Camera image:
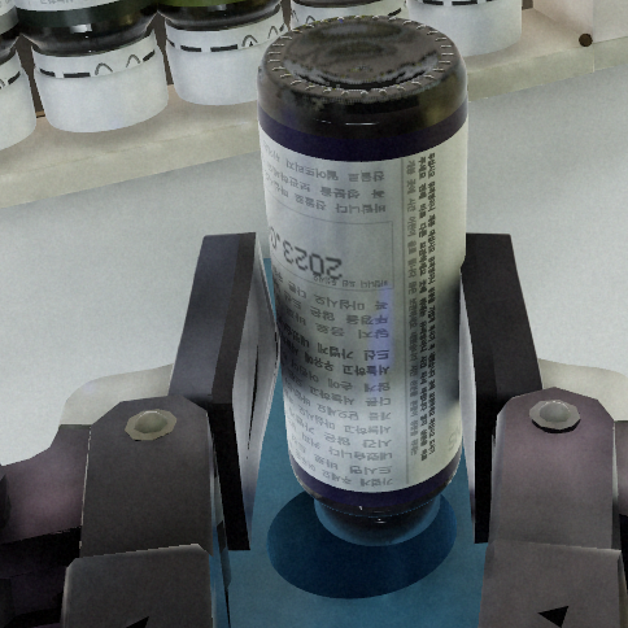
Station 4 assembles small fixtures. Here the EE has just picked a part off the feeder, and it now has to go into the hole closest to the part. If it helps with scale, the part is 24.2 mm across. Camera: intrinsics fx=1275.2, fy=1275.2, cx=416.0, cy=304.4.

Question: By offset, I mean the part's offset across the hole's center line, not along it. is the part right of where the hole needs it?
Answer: yes
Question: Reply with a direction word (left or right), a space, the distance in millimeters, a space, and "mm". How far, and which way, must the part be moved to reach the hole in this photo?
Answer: left 2.9 mm
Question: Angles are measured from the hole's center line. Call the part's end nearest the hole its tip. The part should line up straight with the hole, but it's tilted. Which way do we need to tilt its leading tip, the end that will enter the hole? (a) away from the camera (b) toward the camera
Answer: b
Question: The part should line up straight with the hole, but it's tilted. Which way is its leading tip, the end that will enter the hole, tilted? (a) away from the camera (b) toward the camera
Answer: a
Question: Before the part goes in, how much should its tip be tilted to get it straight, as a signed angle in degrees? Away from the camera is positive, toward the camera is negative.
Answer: -7°
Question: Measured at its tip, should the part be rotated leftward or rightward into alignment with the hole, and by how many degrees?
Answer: Rightward, 3°
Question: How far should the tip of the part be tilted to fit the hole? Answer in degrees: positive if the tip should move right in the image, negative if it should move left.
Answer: +3°
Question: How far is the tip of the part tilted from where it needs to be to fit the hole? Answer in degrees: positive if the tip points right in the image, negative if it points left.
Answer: -3°
